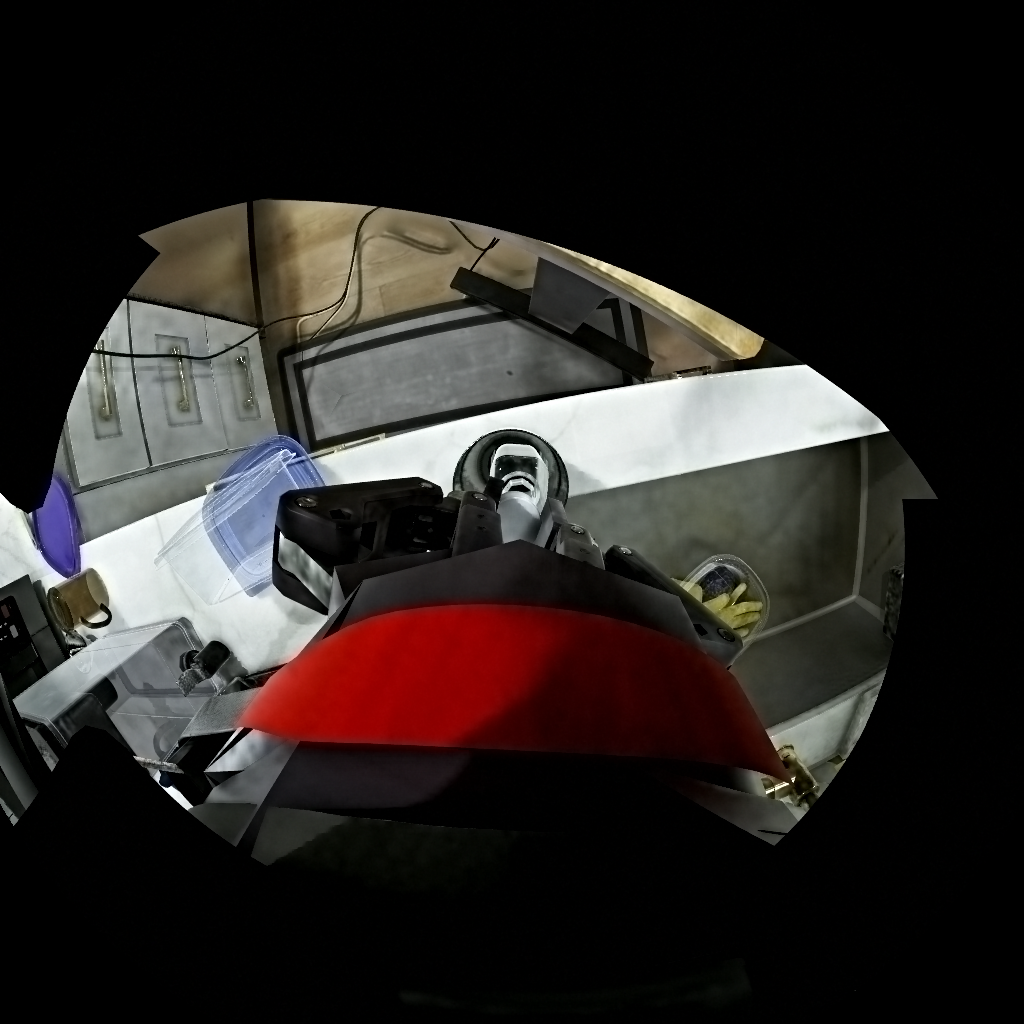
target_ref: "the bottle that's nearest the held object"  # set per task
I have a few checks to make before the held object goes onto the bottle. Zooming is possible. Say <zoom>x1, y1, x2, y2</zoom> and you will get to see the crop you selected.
<zoom>460, 480, 560, 580</zoom>
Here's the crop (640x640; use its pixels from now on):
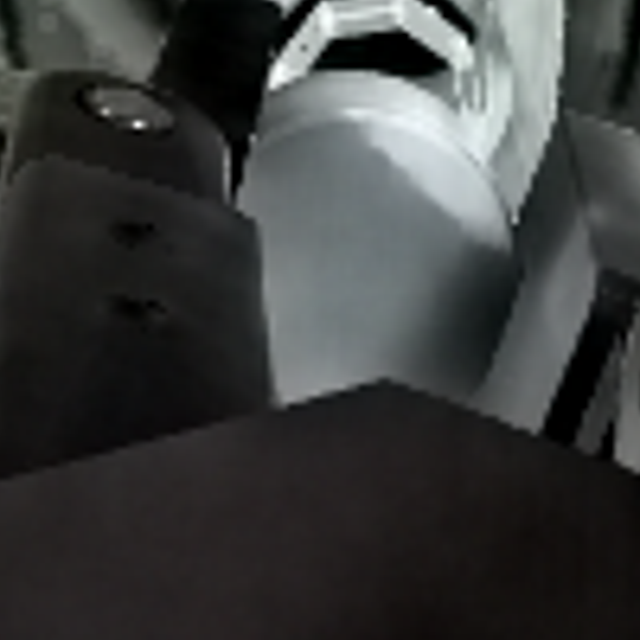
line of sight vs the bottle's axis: 13°
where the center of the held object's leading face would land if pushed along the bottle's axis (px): (342, 145)
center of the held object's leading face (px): (346, 223)
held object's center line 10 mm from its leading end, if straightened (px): (347, 260)
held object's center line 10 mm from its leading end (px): (348, 254)
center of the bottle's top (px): (378, 116)
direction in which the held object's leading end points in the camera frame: [-0.01, -0.21, 0.98]
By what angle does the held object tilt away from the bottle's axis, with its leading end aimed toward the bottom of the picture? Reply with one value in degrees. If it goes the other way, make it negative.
2
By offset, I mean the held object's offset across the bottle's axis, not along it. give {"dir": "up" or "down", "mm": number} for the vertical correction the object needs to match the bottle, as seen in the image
{"dir": "up", "mm": 2.5}
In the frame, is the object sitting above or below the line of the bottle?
Below
